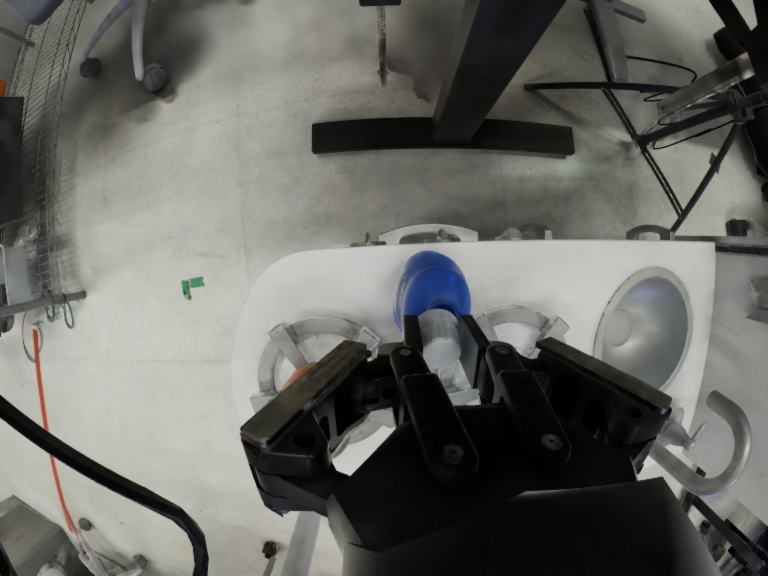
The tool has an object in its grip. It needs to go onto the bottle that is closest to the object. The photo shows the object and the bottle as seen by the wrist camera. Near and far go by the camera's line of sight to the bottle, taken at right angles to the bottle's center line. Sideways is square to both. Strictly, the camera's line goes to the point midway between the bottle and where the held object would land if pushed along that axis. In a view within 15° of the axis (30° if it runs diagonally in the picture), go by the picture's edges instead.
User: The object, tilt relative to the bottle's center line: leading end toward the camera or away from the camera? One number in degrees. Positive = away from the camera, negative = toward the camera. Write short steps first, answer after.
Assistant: If it were straight, the object would be seen about 16° from end-on
It's seen about 32° from end-on
Its rear end leans 32 - 16 = 16° away from the camera, so its leading end points toward the camera
Final answer: -16

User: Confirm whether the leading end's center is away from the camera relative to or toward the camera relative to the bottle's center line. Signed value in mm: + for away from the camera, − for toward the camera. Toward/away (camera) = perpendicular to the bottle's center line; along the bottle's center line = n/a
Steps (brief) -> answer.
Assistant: Leading end at x=435, y=328, bottle at x=443, y=319
Gap along the axis ≈ 3.6 mm
Pushed straight on, it lands at x=434, y=327
Its miss has a component of 2.1 px away from the camera
Scale that way ≈ 1.78 px/mm
Offset = 2.1 / 1.78 = 1.2 mm
Final answer: 1.2
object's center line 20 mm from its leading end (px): x=440, y=350
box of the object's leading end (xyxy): [412, 308, 458, 347]
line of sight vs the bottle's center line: 15 degrees
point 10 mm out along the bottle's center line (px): x=446, y=323
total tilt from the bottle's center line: 17 degrees
